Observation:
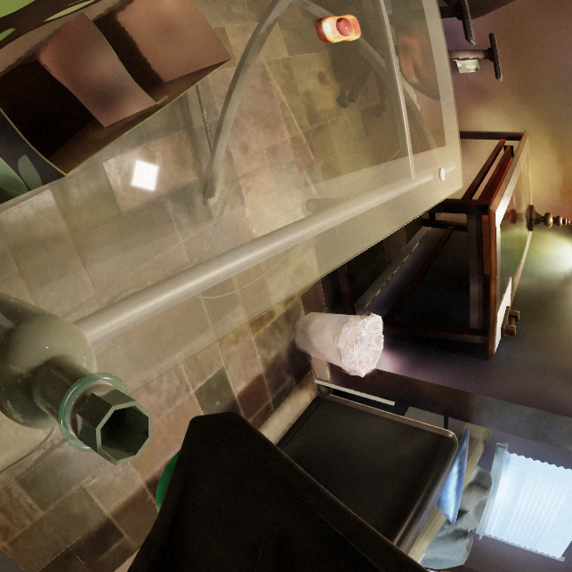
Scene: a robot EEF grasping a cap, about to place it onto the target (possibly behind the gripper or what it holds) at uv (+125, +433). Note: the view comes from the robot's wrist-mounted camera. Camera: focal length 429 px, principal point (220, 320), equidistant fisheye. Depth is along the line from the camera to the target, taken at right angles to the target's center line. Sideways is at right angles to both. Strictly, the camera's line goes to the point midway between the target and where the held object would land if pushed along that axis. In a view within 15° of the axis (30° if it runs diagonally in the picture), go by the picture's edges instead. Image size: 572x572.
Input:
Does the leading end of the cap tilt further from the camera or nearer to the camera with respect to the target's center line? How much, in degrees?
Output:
1° nearer
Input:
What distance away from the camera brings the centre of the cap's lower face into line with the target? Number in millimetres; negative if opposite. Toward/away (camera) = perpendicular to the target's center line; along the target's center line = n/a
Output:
-6.3
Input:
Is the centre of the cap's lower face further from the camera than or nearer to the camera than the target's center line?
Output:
further
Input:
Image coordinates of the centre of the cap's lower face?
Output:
(195, 481)
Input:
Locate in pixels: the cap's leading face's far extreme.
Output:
(220, 496)
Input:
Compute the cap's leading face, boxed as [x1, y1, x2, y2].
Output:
[155, 435, 231, 524]
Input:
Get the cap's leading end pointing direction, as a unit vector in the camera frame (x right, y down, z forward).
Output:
[-0.69, -0.19, 0.70]
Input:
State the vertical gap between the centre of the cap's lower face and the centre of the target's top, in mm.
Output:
26.2
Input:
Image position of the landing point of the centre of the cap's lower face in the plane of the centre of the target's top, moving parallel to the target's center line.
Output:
(138, 443)
